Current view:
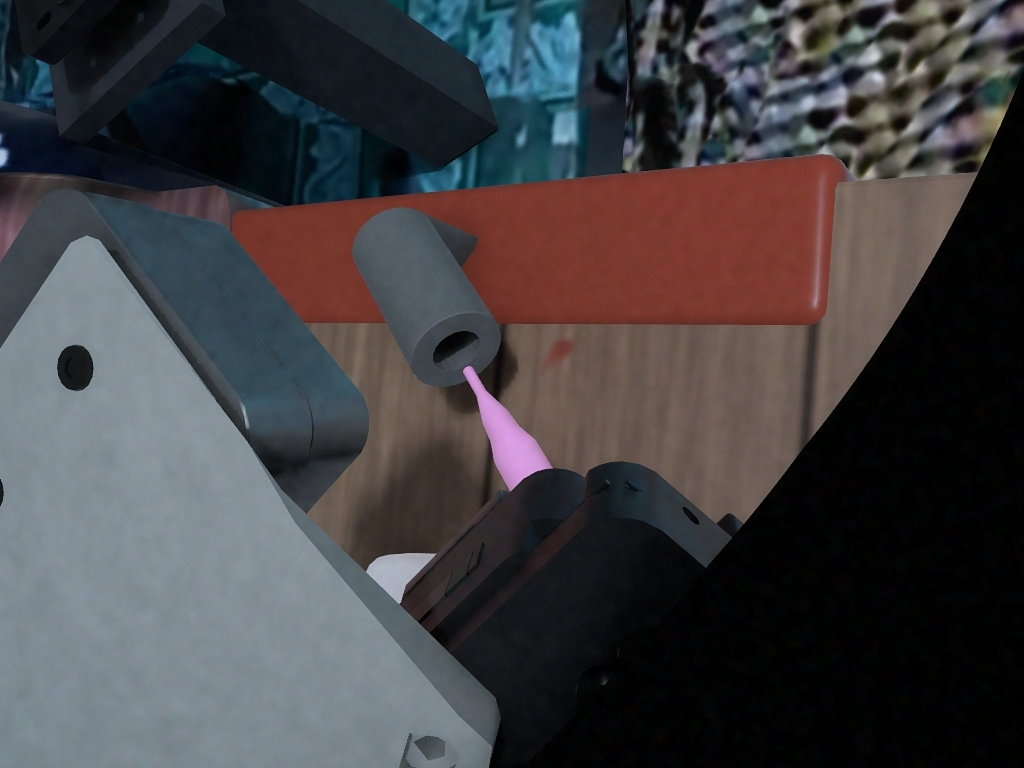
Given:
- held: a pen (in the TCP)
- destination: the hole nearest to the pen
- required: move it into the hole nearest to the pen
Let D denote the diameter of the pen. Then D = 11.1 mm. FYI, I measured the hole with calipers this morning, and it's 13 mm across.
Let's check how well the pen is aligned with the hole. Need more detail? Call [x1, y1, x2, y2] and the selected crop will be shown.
[390, 320, 580, 510]
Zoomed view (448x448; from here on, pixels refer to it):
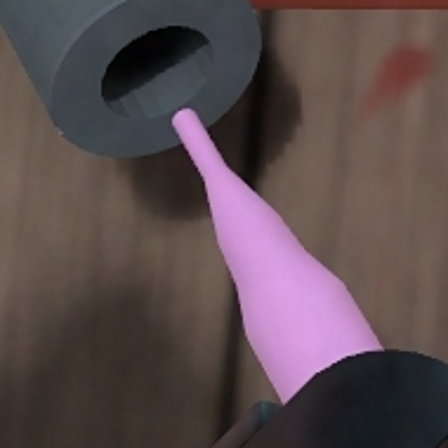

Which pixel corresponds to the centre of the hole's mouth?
[158, 73]

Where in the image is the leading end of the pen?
[184, 118]

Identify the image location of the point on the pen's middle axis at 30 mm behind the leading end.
[296, 313]

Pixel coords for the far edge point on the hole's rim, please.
[178, 107]

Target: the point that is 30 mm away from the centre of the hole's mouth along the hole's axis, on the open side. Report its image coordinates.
[273, 267]

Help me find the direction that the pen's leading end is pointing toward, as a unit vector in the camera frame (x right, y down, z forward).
[-0.41, -0.66, 0.63]

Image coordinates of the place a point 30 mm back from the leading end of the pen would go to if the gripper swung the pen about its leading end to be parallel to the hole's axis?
[299, 313]

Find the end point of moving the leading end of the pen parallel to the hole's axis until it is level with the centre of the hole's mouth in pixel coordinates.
[176, 105]

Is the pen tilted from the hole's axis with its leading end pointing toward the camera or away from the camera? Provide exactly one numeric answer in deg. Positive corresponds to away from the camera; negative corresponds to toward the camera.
1

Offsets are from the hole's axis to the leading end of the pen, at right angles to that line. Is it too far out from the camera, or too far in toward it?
Too far out from the camera, 6.0 mm.

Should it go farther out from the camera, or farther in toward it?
Farther in toward the camera, 6.0 mm.
